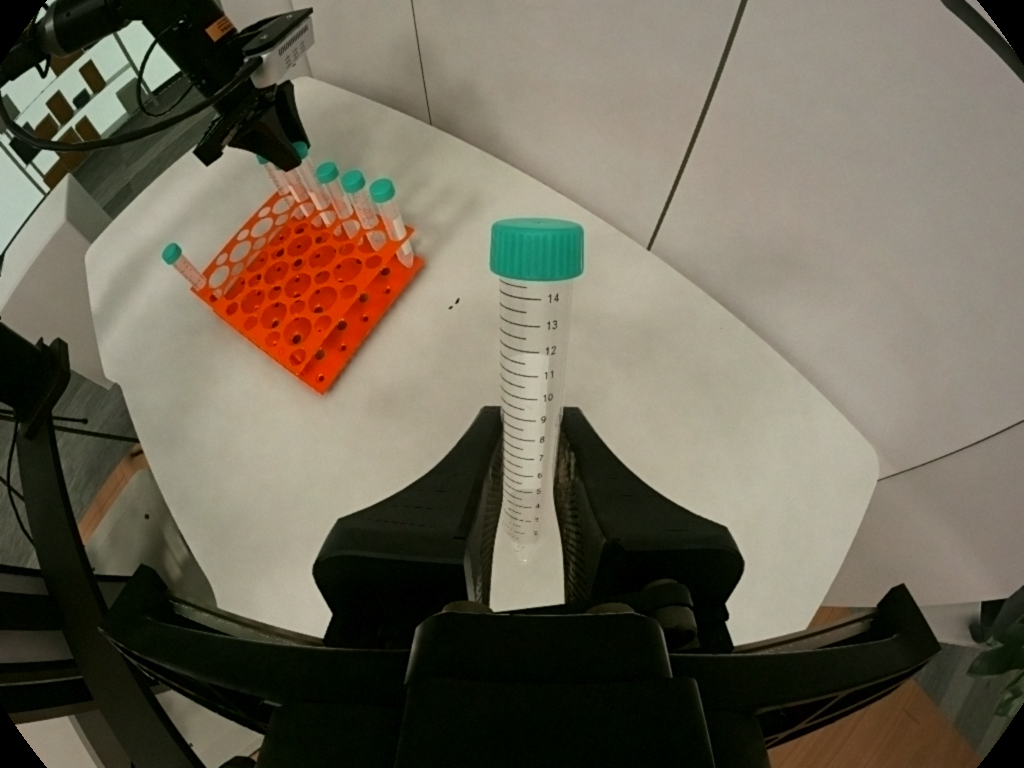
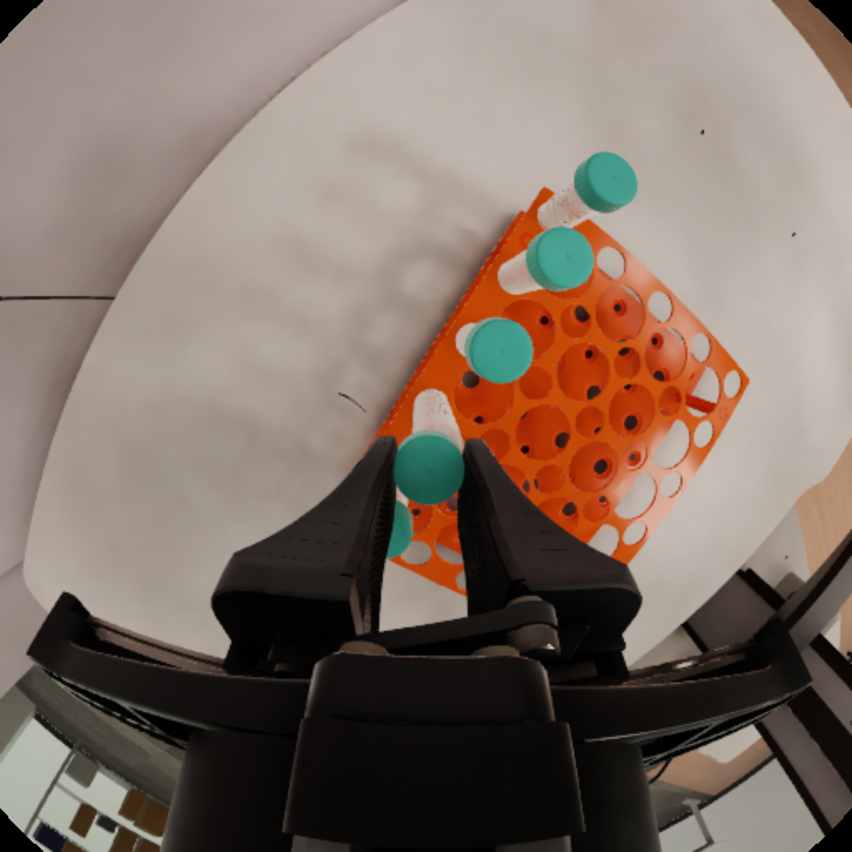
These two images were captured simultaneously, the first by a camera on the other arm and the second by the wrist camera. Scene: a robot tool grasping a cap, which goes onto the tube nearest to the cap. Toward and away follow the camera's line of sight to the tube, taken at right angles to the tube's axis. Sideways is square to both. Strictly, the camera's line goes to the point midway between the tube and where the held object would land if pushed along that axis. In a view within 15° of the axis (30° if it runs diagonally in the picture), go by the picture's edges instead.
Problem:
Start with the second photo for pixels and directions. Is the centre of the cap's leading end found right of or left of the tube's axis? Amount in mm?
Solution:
left, 3.4 mm

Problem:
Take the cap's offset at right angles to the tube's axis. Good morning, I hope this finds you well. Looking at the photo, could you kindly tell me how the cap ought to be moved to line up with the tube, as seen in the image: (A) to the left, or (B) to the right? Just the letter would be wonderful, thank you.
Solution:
B

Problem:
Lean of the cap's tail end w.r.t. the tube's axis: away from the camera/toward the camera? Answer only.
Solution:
toward

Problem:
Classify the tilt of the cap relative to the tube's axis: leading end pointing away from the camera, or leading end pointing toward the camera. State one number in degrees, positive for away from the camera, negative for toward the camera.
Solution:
10

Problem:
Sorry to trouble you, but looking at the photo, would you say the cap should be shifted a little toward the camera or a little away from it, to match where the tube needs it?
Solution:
toward
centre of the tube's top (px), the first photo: (302, 162)
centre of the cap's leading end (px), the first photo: (298, 155)
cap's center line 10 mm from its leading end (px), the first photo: (296, 147)
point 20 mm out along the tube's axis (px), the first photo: (295, 147)
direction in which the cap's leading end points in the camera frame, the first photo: [-0.16, 0.38, 0.91]
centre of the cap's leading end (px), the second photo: (428, 464)
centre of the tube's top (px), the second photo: (437, 447)
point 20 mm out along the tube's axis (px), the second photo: (441, 470)
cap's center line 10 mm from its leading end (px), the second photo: (428, 470)
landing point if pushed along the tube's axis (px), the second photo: (427, 456)
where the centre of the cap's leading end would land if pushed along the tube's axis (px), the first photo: (300, 160)
